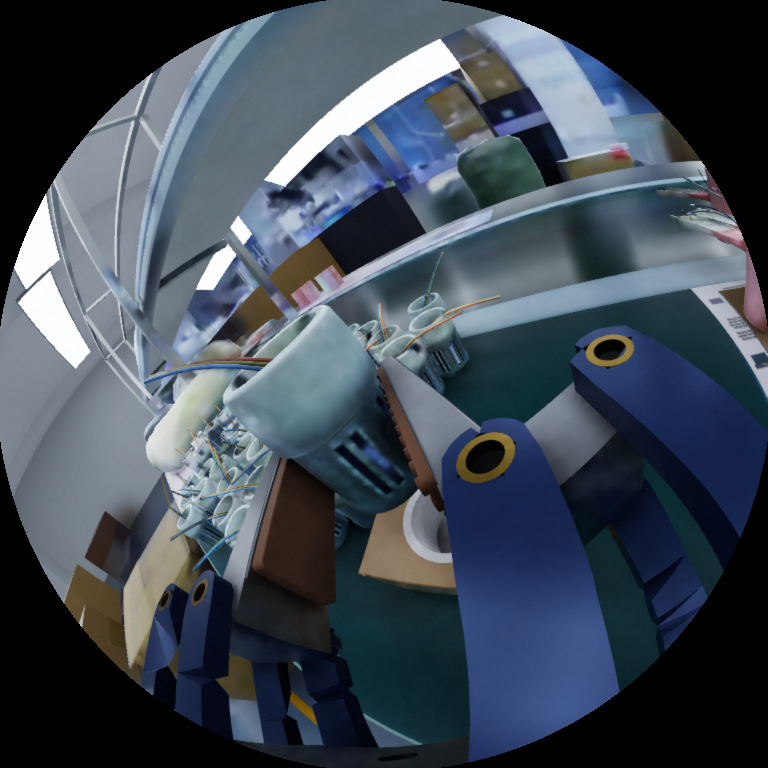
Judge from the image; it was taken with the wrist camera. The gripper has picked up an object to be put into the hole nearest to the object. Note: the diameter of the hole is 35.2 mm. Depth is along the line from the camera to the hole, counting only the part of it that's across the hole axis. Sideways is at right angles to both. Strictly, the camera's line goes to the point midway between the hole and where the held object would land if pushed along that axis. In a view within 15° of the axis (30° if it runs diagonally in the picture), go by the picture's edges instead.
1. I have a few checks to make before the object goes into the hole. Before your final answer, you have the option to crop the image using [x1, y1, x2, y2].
[80, 250, 540, 710]
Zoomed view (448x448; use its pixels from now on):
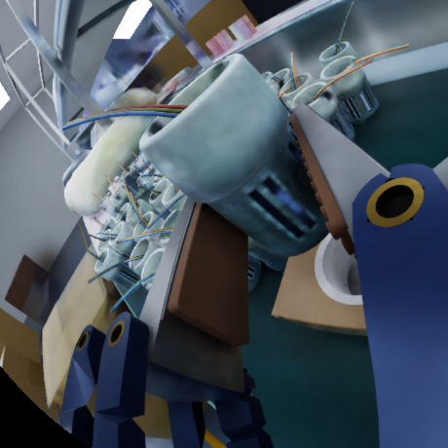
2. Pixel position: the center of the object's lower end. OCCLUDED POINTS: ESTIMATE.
[297, 212]
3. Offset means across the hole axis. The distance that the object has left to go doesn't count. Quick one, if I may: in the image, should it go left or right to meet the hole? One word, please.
right
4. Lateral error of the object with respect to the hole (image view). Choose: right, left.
Left
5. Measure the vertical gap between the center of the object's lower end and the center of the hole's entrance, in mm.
33.9 mm
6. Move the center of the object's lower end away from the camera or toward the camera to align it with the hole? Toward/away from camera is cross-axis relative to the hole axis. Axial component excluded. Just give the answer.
toward
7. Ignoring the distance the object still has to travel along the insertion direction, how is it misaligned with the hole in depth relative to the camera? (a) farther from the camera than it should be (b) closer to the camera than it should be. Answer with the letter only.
a
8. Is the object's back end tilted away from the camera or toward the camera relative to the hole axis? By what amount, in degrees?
0°
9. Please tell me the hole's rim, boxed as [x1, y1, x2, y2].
[322, 217, 402, 295]
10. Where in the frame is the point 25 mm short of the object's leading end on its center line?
[251, 167]
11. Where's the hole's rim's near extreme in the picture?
[390, 279]
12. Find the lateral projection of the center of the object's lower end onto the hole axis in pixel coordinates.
[321, 215]
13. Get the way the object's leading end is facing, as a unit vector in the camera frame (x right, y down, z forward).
[0.53, 0.70, 0.48]
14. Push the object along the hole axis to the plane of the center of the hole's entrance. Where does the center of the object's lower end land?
[339, 250]
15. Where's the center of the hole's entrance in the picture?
[360, 254]
